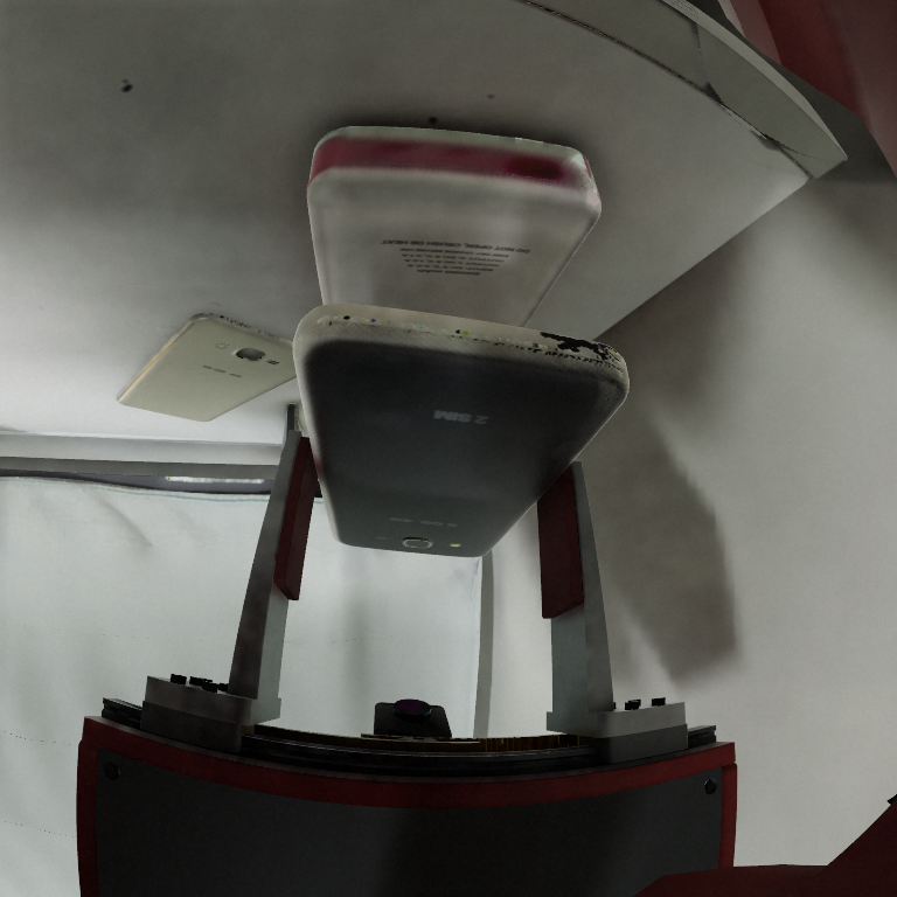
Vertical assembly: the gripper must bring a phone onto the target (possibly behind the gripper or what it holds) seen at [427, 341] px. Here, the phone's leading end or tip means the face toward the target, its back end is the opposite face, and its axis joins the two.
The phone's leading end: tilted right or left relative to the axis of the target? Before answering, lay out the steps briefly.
Leading end at (430, 472)
10 mm back along its center line: (428, 501)
If it were straight, that would be at (431, 503)
The difference has a component of 3.2 px left
At about 3.12 px/mm, that's 3.2 / 3.12 = 1.0 mm
Its back end leans asin(1.0 / 10) = 6° that way, so its leading end points right
So: right

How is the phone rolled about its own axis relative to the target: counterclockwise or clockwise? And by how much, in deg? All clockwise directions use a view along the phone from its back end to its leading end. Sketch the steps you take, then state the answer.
Across its leading end, its midline runs from (320, 460) to (535, 484)
Matched to the target, that would run from (320, 460) to (535, 484)
So it's rolled about 0°
So: 0 degrees

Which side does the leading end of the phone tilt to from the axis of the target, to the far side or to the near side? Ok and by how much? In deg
15 degrees to the far side
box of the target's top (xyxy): [317, 196, 599, 406]
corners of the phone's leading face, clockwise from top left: (294, 294), (641, 348), (485, 543), (334, 527)
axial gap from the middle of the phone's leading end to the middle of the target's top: 48.7 mm
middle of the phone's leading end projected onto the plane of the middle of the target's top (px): (424, 338)
